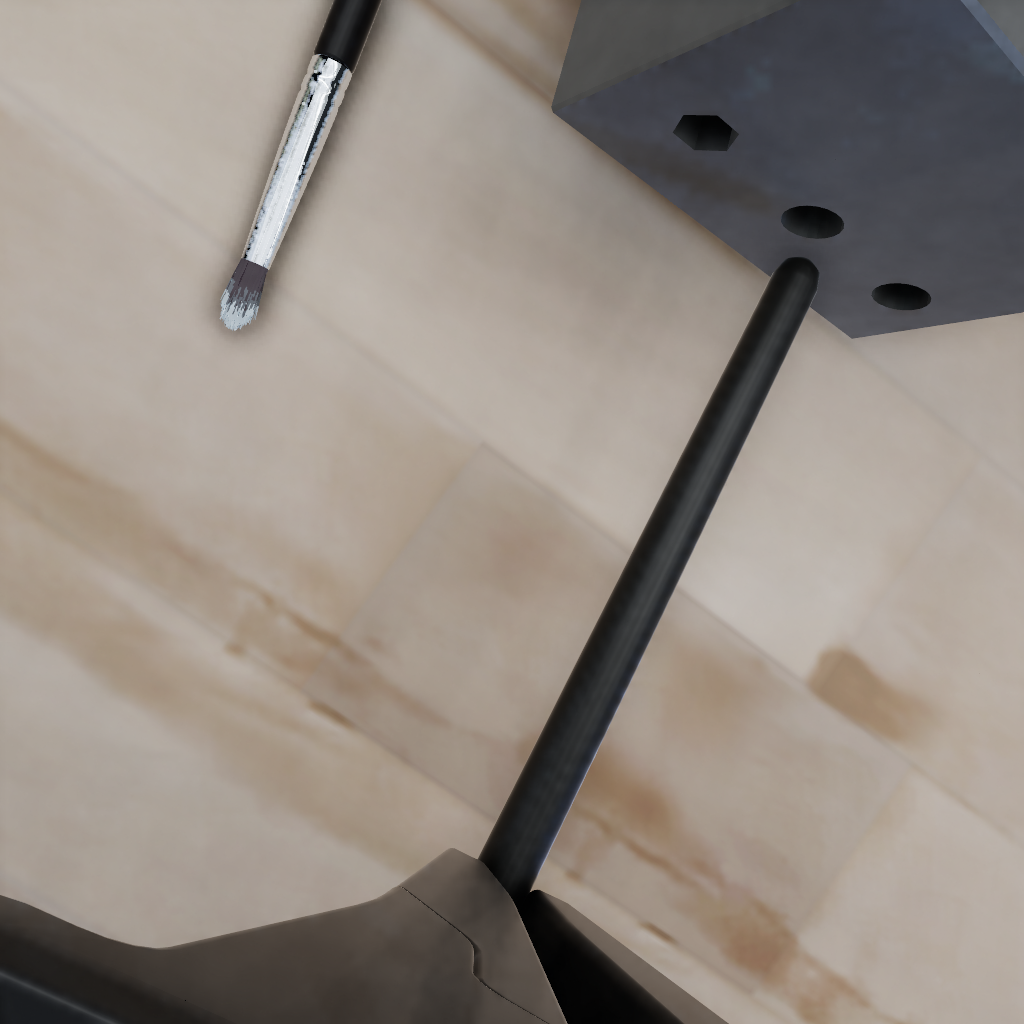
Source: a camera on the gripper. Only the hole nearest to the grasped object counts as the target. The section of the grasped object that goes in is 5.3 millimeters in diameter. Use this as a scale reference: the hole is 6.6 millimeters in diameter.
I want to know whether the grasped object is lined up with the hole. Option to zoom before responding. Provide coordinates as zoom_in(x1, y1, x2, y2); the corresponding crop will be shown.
zoom_in(544, 110, 1024, 590)
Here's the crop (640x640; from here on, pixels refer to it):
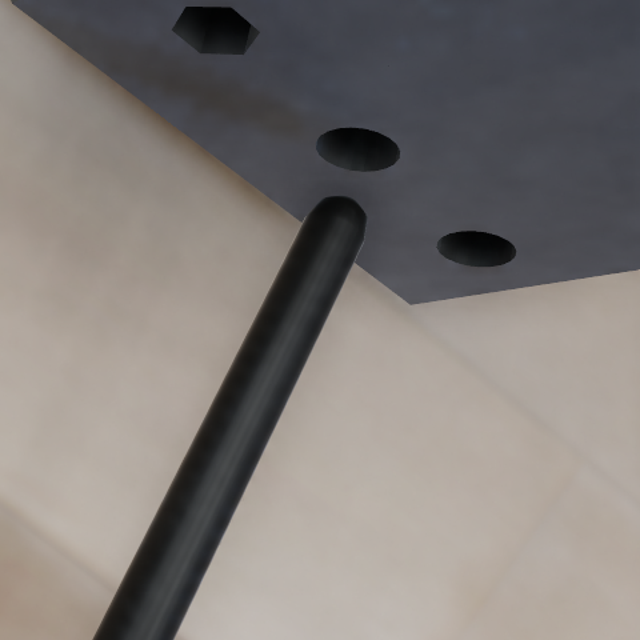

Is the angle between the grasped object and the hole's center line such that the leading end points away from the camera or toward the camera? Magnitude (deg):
toward, 4°

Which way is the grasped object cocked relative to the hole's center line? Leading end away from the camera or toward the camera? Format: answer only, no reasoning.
toward

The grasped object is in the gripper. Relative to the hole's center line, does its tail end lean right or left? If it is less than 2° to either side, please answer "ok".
left
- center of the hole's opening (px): (357, 150)
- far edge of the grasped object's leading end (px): (345, 213)
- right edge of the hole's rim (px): (400, 156)
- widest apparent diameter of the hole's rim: 85 px
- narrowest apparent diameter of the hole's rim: 43 px
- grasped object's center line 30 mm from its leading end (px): (182, 540)
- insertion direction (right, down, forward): [0.25, -0.94, 0.21]
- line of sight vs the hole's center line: 60°
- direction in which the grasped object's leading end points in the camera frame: [0.45, -0.89, 0.10]
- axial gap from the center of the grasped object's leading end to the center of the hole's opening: 4.6 mm
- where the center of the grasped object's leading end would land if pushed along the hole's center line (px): (359, 149)
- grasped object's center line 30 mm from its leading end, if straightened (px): (269, 563)
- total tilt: 13°
